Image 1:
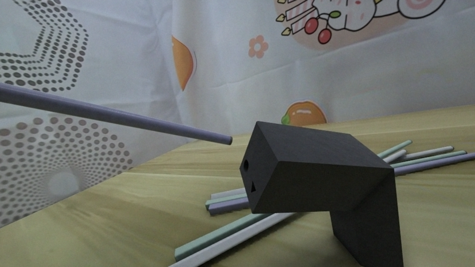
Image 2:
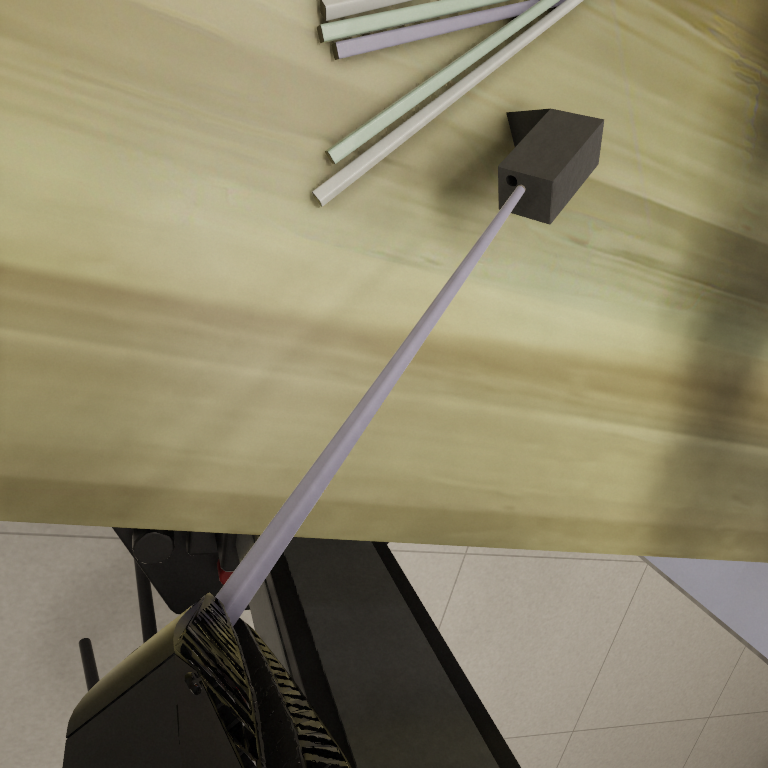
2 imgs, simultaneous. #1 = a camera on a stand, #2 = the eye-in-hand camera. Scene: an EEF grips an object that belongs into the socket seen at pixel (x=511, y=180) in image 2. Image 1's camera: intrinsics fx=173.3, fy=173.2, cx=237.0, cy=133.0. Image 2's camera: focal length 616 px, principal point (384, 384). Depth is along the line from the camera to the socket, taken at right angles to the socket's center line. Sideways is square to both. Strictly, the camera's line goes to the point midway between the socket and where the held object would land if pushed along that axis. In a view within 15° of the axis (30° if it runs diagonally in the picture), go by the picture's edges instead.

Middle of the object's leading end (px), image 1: (231, 141)
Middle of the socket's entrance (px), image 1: (246, 166)
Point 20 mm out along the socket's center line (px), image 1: (202, 163)
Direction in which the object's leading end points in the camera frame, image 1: [0.92, 0.21, 0.33]
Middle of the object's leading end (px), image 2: (521, 188)
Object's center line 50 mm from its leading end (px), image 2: (474, 255)
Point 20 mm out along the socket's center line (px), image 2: (490, 205)
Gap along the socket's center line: 0.88 cm
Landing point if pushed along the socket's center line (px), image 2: (530, 177)
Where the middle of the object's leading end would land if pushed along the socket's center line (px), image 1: (249, 142)

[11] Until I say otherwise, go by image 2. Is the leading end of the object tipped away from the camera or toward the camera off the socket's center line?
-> Away

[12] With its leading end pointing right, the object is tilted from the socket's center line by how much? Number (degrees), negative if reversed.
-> -4

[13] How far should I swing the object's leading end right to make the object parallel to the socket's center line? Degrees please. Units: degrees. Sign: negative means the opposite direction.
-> +4

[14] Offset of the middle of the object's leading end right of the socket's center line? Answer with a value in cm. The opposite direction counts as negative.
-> +0.58

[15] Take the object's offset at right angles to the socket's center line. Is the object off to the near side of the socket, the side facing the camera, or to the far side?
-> near

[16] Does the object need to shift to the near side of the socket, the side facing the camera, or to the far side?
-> far

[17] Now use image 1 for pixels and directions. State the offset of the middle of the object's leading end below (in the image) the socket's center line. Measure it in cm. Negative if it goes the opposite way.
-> -1.08

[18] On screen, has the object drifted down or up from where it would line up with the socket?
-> Up
